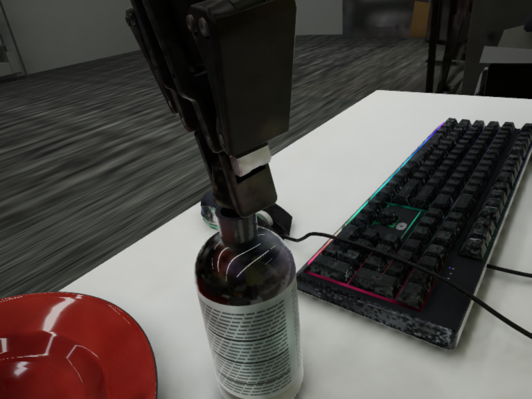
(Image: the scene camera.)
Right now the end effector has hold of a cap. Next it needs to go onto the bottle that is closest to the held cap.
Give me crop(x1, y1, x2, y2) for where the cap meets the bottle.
crop(190, 160, 290, 260)
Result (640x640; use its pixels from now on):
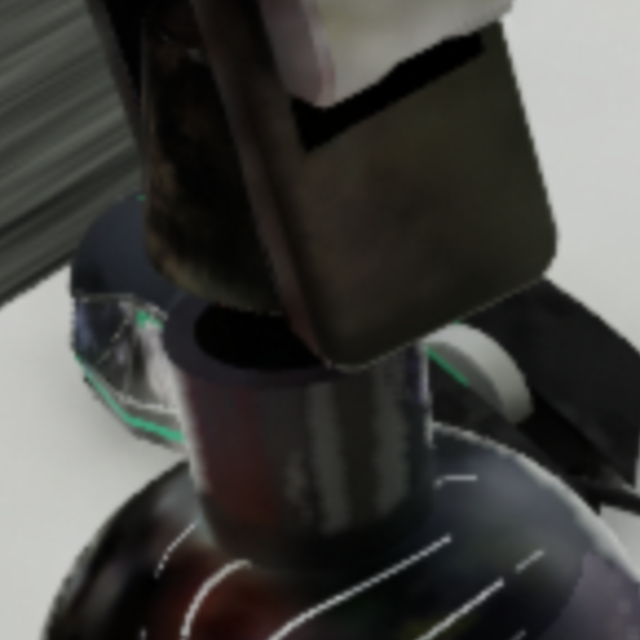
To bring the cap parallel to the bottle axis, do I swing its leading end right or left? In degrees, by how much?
8.3 degrees right
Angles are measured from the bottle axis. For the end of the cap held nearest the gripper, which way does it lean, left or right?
right
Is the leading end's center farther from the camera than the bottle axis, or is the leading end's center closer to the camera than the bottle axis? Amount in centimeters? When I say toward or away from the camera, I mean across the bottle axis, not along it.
0.18 cm farther
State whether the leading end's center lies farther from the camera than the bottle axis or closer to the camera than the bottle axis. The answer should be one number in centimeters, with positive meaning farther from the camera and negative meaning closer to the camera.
0.18
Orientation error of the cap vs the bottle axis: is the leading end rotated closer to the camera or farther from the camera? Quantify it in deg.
3.5 degrees closer
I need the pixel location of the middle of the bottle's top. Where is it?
[291, 319]
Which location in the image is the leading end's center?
[304, 249]
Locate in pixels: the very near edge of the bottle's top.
[301, 387]
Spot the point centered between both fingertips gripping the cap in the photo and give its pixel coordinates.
[346, 241]
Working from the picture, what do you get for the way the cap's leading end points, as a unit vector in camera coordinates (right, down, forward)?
[-0.04, 0.92, 0.40]
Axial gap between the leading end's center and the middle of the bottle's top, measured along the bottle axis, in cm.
0.55 cm
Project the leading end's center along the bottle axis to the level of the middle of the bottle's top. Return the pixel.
[312, 306]
